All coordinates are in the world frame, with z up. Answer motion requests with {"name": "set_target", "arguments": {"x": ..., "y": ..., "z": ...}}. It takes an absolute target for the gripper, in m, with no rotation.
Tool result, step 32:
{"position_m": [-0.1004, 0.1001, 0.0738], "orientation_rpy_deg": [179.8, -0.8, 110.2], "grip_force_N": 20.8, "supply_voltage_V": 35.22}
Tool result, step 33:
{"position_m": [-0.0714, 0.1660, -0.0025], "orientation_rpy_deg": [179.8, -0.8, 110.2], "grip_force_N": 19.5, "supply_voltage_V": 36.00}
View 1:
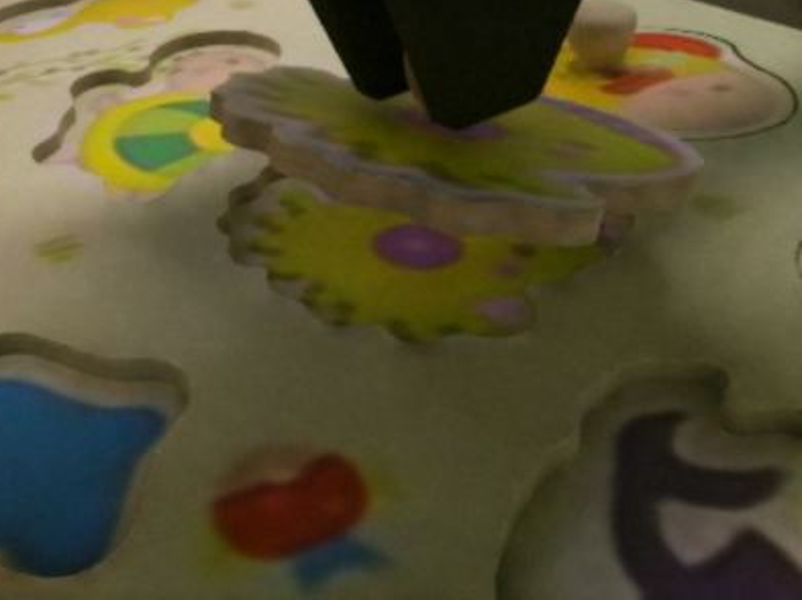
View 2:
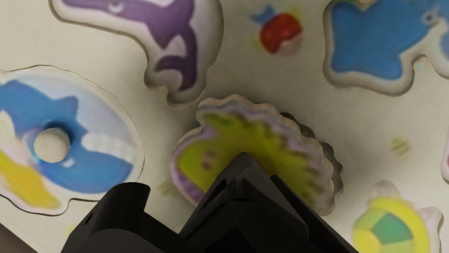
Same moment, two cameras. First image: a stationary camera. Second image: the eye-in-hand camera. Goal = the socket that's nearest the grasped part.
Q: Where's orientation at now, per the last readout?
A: [179.8, -0.8, 110.2]
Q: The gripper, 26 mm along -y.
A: {"name": "set_target", "arguments": {"x": -0.0714, "y": 0.1400, "z": -0.0025}}
